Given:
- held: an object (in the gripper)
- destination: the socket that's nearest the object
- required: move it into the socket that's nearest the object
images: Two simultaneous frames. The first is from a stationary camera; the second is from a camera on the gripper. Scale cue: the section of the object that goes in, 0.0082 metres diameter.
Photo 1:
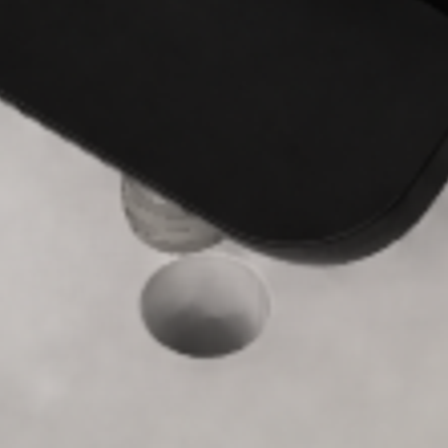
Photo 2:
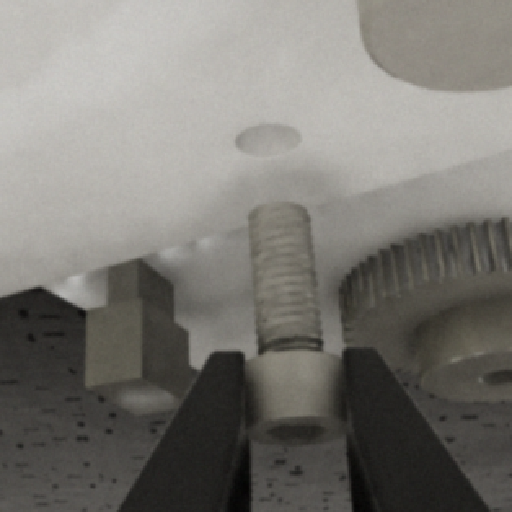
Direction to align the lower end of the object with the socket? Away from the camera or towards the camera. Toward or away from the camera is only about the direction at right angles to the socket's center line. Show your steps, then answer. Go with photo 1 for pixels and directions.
Photo 1: leading end at (181, 206), socket at (205, 303)
Photo 2: leading end at (279, 215), socket at (268, 142)
Let g be the gap along the axis, d the offset away from photo 1's camera, and s the offset to the right in photo 1
s ≈ -1.7 mm
In photo 1 it looks 6.5 mm out along the axis: 0.6 g + 0.8 d = 6.5
In photo 2 it looks 9.8 mm out along the axis: 0.86 g + 0.41 d + 0.3 s = 9.8
Solving: g = 12.6 mm, d = -1.3 mm
Answer: Away

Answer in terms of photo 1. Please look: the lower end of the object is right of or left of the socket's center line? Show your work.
Leading end at (181, 206), socket at (205, 303)
Gap along the axis ≈ 12.6 mm
Pushed straight in, it lands at (182, 317)
Its miss has a component of 23.5 px left
Scale that way ≈ 14.21 px/mm
Offset = 23.5 / 14.21 = 1.7 mm
Answer: Left
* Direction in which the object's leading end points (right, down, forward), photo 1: [0.01, 0.62, 0.78]
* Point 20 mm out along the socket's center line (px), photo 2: (278, 274)
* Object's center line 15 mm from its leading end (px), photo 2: (288, 324)
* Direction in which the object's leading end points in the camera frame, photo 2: [-0.02, -0.86, 0.51]
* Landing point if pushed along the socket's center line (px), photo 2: (272, 134)
